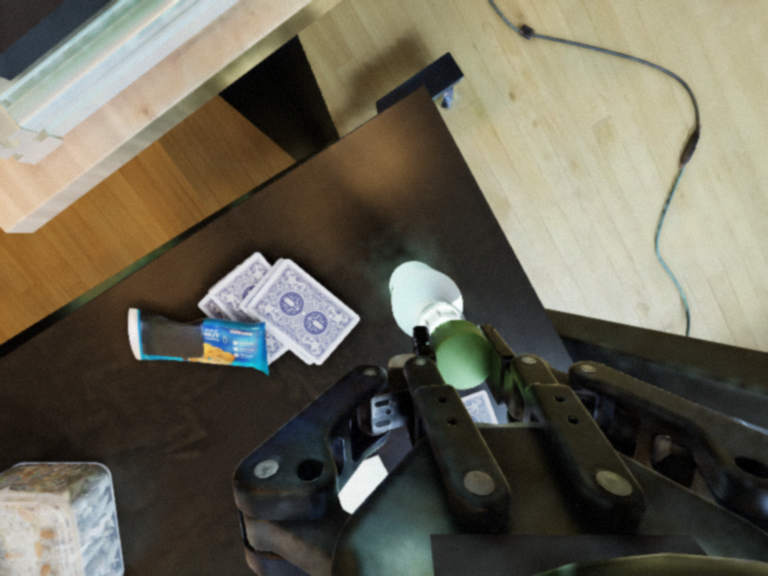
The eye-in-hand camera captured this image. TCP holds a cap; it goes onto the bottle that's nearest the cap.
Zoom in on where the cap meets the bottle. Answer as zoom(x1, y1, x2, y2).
zoom(410, 300, 520, 410)
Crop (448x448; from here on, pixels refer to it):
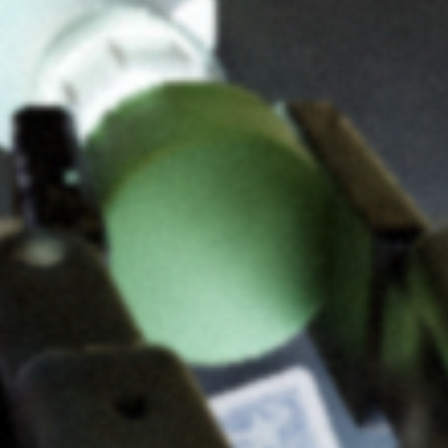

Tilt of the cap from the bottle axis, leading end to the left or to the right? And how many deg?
Right, 2°

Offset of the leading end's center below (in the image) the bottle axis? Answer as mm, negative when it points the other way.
3.6

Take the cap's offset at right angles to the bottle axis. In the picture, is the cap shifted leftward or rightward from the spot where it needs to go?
It's shifted rightward.

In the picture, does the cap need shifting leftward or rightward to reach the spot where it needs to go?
It needs shifting leftward.
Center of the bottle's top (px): x=154, y=144
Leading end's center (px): x=186, y=189
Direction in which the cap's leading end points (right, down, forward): [0.02, -0.25, 0.97]
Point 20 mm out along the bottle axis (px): x=194, y=203
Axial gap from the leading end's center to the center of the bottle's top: 5.5 mm
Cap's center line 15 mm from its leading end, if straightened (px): x=220, y=238
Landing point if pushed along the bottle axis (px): x=175, y=173
